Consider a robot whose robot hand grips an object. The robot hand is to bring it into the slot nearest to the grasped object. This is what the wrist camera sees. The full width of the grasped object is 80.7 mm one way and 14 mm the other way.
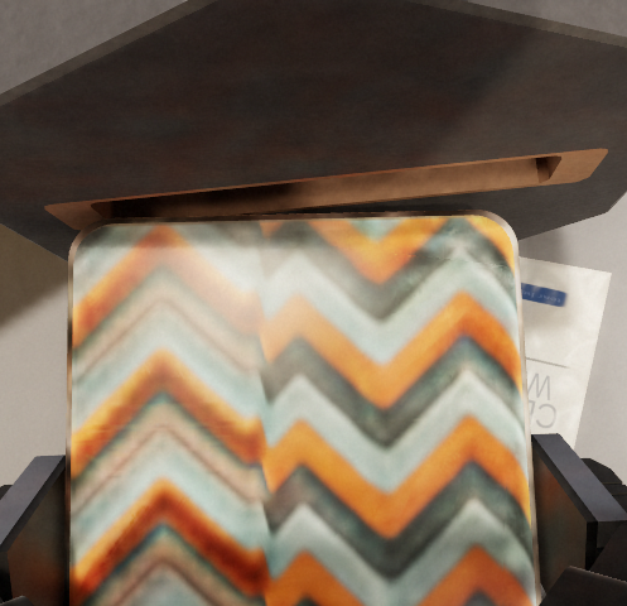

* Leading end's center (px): (296, 220)
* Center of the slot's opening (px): (326, 192)
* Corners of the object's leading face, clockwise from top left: (82, 216), (502, 206), (486, 224), (103, 234)
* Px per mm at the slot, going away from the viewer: 1.8
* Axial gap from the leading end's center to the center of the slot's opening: 2.4 mm
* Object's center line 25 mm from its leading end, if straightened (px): (307, 353)
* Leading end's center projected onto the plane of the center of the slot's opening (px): (295, 208)
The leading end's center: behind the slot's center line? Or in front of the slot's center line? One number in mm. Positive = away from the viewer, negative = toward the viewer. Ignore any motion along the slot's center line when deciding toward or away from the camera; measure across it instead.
7.9
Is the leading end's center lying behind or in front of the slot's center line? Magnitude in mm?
7.9 mm behind
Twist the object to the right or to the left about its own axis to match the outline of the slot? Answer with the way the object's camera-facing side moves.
Left
